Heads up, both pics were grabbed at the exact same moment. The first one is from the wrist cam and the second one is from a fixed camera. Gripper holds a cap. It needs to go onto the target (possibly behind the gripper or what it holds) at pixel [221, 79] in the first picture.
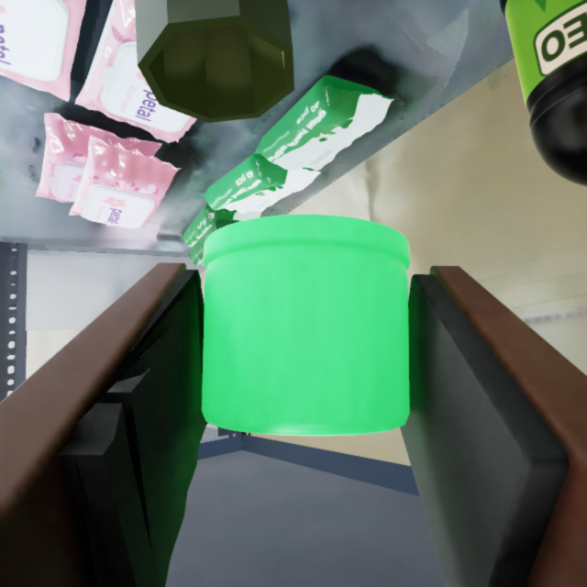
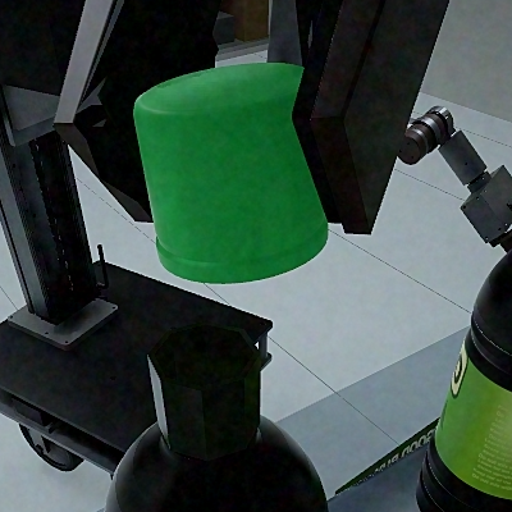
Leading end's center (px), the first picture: (305, 250)
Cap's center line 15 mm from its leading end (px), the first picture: (305, 349)
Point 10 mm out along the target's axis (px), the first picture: (226, 136)
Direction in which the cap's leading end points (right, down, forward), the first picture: [0.01, -0.98, 0.18]
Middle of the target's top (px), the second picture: (204, 353)
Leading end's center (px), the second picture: (242, 243)
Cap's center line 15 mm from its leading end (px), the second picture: (231, 154)
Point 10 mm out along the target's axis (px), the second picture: (201, 315)
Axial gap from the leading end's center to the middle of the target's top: 28.9 mm
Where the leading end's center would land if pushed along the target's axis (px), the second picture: (244, 369)
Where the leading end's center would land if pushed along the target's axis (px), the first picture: (286, 79)
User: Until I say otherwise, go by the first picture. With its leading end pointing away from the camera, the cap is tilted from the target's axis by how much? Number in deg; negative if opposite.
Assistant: 1
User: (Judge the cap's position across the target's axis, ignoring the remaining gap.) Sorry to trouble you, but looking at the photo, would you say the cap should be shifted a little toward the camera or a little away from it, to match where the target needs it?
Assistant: toward
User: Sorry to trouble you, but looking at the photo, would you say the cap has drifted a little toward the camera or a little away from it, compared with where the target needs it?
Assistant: away
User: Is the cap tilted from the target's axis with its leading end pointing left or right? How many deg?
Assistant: 7° right
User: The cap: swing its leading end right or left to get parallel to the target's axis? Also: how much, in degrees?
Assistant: 7° left
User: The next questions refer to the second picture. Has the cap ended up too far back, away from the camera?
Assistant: No
